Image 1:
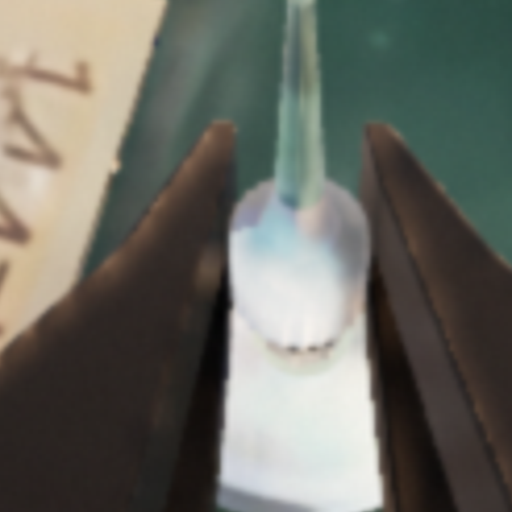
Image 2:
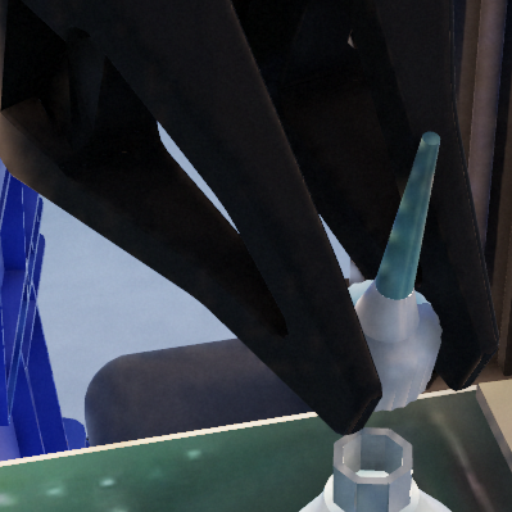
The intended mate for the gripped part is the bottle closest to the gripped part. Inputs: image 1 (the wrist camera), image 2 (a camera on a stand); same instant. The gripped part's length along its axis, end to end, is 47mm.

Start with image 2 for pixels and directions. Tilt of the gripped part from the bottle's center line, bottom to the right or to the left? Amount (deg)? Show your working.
Bottom at (374, 365)
30 mm back along its center line: (409, 228)
If it were straight, that would be at (380, 193)
The difference has a component of 29.8 px to the right
At about 7.78 px/mm, that's 29.8 / 7.78 = 3.8 mm
Its tail end leans asin(3.8 / 30) = 7° that way, so its bottom points to the left
Final answer: Left, 7°
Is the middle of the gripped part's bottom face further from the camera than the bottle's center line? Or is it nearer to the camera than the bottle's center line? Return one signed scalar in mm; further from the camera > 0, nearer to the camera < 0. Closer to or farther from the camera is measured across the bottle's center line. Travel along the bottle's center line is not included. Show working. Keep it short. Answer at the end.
Image 2: bottom at (374, 365), bottle at (373, 455)
Image 1: bottom at (298, 280), bottle at (302, 303)
Let g be the gap along the axis, d the offset away from image 2's camera, and s the offset to the right in image 2
s ≈ -0.3 mm
In image 2 it looks 12.7 mm out along the axis: 0.7 g + 0.71 d = 12.7
In image 1 it looks 2.4 mm out along the axis: 0.25 g - 0.85 d + 0.47 s = 2.4
Solving: g = 16.3 mm, d = 1.8 mm
Final answer: 1.8
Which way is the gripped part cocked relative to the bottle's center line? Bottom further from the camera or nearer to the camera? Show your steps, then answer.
Bottom at (374, 365)
30 mm back along its center line: (409, 228)
If it were straight, that would be at (380, 193)
The difference has a component of 28.3 px nearer to the camera
At about 4.69 px/mm, that's 28.3 / 4.69 = 6.0 mm
Its tail end leans asin(6.0 / 30) = 12° that way, so its bottom points further from the camera
Final answer: Further
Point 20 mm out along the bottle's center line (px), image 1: (304, 256)
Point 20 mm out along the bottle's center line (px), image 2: (376, 354)
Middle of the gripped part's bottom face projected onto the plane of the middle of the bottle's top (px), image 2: (371, 446)
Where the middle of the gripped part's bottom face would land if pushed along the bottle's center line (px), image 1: (297, 316)
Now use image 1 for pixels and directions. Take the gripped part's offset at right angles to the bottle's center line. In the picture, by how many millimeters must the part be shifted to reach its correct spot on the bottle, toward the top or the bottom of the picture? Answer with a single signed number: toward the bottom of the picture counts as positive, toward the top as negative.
-1.6 mm
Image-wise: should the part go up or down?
Up
